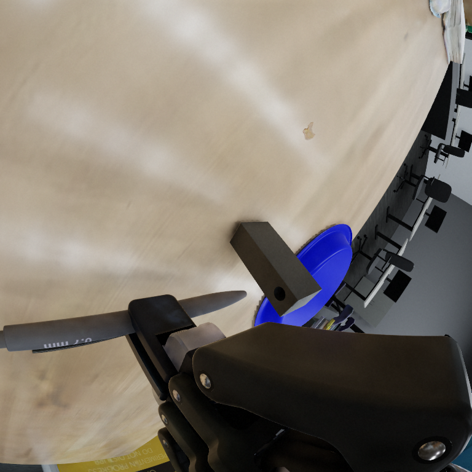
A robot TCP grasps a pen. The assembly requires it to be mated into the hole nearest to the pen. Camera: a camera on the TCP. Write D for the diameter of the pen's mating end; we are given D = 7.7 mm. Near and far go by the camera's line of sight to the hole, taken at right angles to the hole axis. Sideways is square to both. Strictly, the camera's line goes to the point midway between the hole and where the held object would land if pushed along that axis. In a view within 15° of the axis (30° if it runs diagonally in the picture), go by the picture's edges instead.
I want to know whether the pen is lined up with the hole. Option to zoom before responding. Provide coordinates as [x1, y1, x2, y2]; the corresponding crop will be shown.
[190, 210, 310, 330]
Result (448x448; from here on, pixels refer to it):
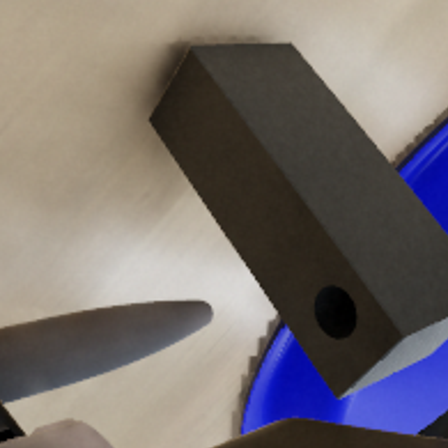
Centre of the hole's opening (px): [335, 312]
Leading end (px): [205, 312]
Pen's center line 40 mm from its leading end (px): [19, 362]
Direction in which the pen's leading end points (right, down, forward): [0.66, 0.00, 0.76]
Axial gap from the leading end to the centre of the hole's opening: 22.3 mm
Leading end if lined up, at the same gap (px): [246, 344]
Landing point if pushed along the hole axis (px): [294, 284]
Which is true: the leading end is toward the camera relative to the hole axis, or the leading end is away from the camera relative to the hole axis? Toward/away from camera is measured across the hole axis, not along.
Away
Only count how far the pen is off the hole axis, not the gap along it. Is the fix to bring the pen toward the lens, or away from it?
Toward the lens, 7.4 mm.
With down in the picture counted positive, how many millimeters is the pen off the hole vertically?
-7.2 mm
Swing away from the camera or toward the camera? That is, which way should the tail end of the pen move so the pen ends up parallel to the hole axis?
Away
